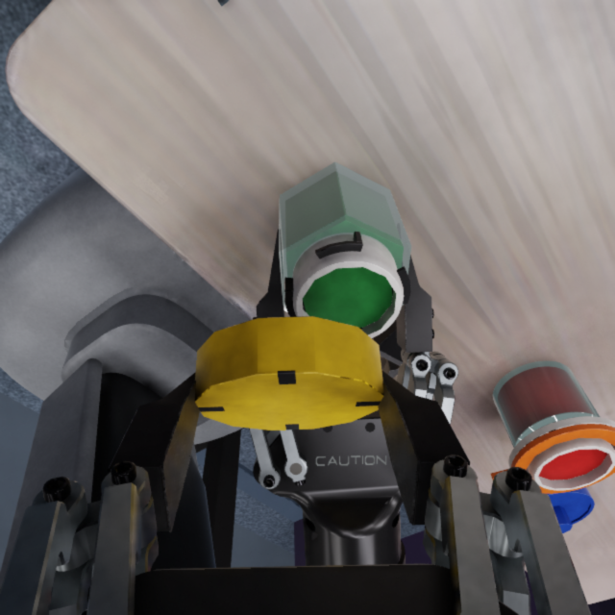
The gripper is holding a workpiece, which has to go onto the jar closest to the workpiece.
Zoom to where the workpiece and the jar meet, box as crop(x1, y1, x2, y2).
crop(80, 130, 460, 510)
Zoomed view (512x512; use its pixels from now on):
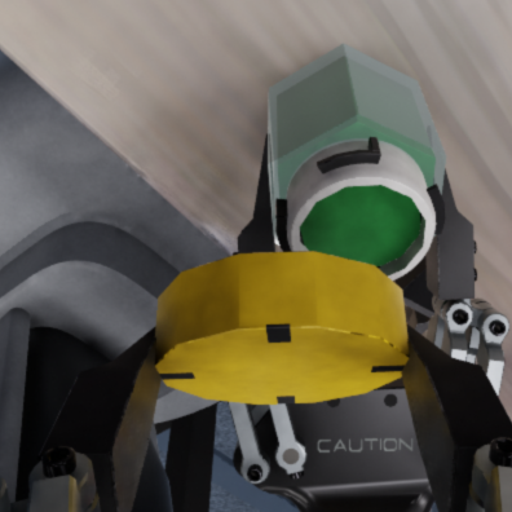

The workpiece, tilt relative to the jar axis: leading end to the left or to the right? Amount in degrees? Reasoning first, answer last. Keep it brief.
Leading end at (281, 305)
10 mm back along its center line: (282, 341)
If it were straight, that would be at (282, 333)
The difference has a component of 1.4 px to the left
At about 3.98 px/mm, that's 1.4 / 3.98 = 0.4 mm
Its tail end leans asin(0.4 / 10) = 2° that way, so its leading end points to the right
Answer: right, 2°

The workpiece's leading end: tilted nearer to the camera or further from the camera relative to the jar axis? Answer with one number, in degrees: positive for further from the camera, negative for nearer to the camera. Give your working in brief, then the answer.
Leading end at (281, 305)
10 mm back along its center line: (282, 341)
If it were straight, that would be at (282, 333)
The difference has a component of 10.2 px further from the camera
At about 2.71 px/mm, that's 10.2 / 2.71 = 3.8 mm
Its tail end leans asin(3.8 / 10) = 22° that way, so its leading end points nearer to the camera
Answer: -22

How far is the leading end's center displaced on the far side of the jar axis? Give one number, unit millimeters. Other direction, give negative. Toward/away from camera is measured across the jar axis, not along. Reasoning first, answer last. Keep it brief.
Leading end at (281, 305), jar at (362, 236)
Gap along the axis ≈ 33.0 mm
Pushed straight on, it lands at (280, 226)
Its miss has a component of 17.9 px nearer to the camera
Scale that way ≈ 2.57 px/mm
Offset = 17.9 / 2.57 = 7.0 mm
Answer: -7.0
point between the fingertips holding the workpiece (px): (281, 326)
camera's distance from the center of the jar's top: 20.1 cm
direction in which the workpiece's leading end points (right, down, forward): [-0.04, -0.88, 0.48]
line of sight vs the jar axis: 40°
